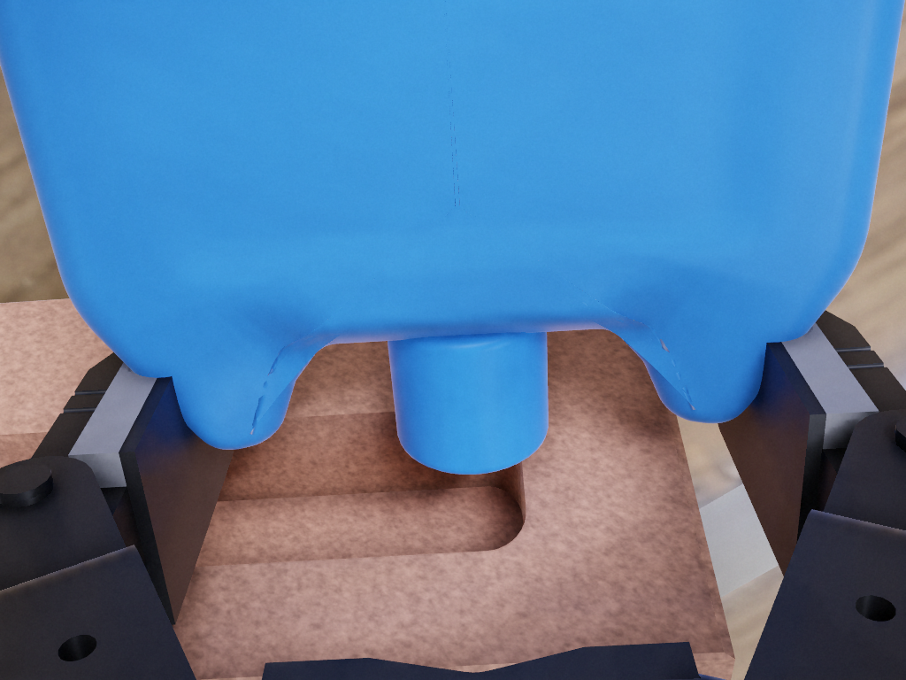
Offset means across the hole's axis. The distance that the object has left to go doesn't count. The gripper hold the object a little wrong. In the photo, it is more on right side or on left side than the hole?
Right side
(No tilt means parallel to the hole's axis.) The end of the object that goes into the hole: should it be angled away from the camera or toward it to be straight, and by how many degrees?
Away from the camera, 11°
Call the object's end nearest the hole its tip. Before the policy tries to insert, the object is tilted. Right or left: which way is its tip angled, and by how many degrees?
Left, 3 degrees
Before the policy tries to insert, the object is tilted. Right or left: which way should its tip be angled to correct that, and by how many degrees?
Right, 3 degrees
